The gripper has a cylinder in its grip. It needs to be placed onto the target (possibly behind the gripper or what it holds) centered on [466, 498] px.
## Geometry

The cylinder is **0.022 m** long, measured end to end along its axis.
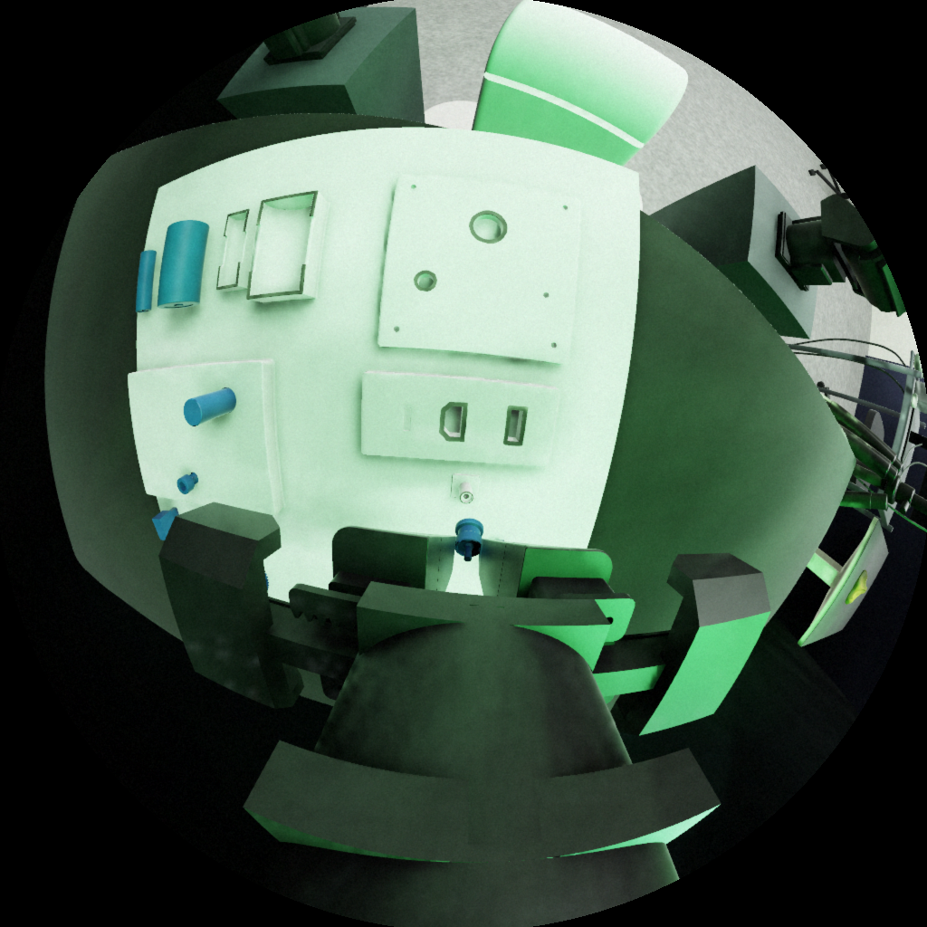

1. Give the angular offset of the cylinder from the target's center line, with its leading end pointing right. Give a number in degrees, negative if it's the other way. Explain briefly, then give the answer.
Leading end at [469, 527]
20 mm back along its center line: [468, 556]
If it were straight, that would be at [472, 549]
The difference has a component of 5.4 px left
At about 2.11 px/mm, that's 5.4 / 2.11 = 2.6 mm
Its back end leans asin(2.6 / 20) = 7° that way, so its leading end points right
Final answer: 7

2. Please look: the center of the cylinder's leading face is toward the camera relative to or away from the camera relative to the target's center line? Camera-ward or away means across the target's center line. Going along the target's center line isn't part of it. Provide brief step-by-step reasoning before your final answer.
Leading end at [469, 527], target at [466, 498]
Gap along the axis ≈ 31.5 mm
Pushed straight on, it lands at [465, 500]
Its miss has a component of 2.7 px away from the camera
Scale that way ≈ 1.47 px/mm
Offset = 2.7 / 1.47 = 1.8 mm
Final answer: away

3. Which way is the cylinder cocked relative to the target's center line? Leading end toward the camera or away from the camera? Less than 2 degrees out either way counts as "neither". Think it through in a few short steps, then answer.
If it were straight, the cylinder would be seen about 32° from end-on
It's seen about 44° from end-on
Its back end leans 44 - 32 = 12° away from the camera, so its leading end points toward the camera
Final answer: toward

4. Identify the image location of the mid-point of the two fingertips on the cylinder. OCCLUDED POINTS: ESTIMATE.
[470, 544]

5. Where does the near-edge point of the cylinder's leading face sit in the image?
[467, 517]

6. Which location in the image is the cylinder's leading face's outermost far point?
[471, 537]

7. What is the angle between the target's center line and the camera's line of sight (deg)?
26 degrees

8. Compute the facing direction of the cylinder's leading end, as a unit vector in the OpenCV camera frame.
[0.05, -0.54, 0.84]
